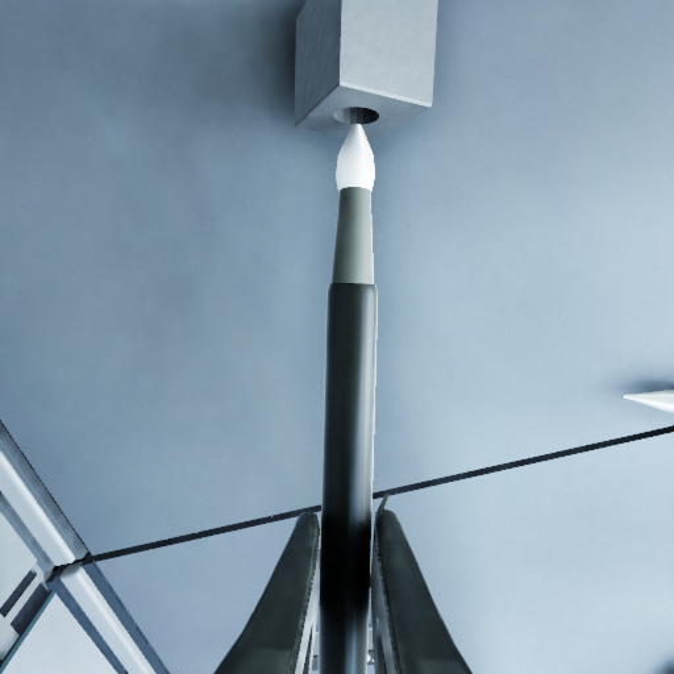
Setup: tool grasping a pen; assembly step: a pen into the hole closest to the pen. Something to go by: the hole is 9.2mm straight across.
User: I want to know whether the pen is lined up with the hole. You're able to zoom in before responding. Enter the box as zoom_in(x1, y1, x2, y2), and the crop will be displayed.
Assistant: zoom_in(260, 70, 480, 290)
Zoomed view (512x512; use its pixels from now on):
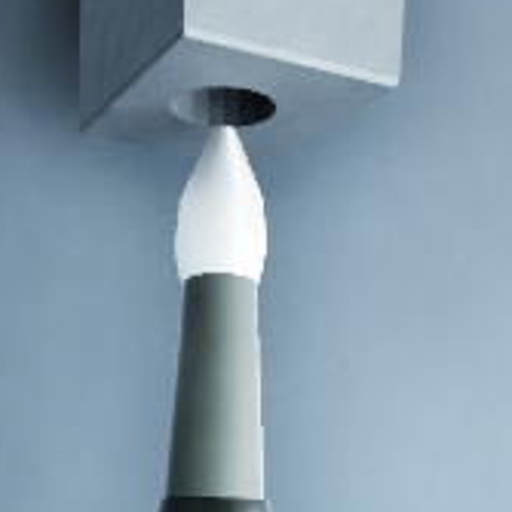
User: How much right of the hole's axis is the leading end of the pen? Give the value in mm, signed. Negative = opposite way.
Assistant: 0
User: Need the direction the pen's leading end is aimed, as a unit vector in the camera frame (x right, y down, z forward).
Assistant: [0.02, -1.00, -0.06]
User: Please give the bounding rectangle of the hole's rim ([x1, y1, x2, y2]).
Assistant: [171, 86, 276, 127]
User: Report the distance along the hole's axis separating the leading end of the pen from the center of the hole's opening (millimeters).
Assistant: 2
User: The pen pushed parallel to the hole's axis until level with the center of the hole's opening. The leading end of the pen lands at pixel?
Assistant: (224, 107)
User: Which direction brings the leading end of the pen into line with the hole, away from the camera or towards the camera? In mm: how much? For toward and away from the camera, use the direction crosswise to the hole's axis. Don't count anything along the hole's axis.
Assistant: 0 mm
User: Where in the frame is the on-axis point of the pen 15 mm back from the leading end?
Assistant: (218, 306)
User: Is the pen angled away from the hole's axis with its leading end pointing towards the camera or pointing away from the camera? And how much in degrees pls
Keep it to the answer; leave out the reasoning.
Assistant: 4° away
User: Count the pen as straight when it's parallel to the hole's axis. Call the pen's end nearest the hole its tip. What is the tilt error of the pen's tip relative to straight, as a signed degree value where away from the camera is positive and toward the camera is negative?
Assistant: +4°
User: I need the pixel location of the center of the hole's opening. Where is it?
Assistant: (223, 108)
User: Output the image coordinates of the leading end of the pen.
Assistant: (223, 131)
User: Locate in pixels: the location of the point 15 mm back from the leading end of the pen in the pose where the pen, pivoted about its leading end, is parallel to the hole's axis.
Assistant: (217, 308)
